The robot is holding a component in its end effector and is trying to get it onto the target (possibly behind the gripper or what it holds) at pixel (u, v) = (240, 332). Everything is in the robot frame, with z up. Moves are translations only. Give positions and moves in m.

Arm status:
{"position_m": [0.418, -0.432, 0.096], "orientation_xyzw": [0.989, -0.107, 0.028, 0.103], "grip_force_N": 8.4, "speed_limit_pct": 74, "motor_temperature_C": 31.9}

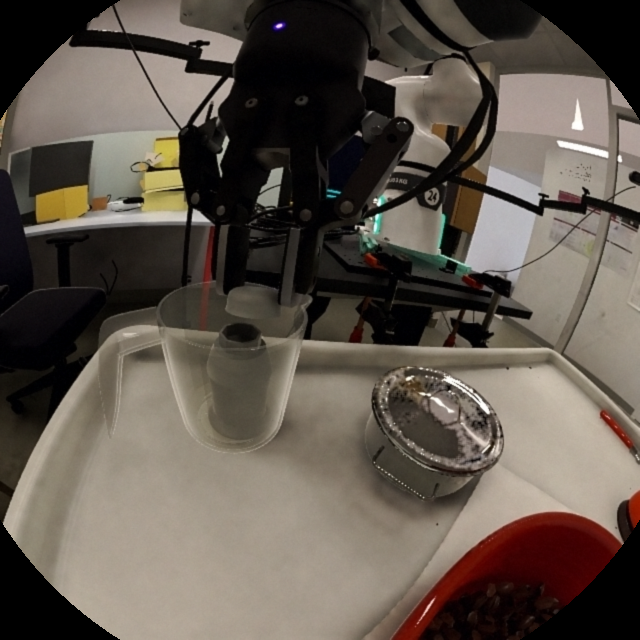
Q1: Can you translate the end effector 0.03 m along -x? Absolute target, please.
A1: [0.388, -0.432, 0.096]
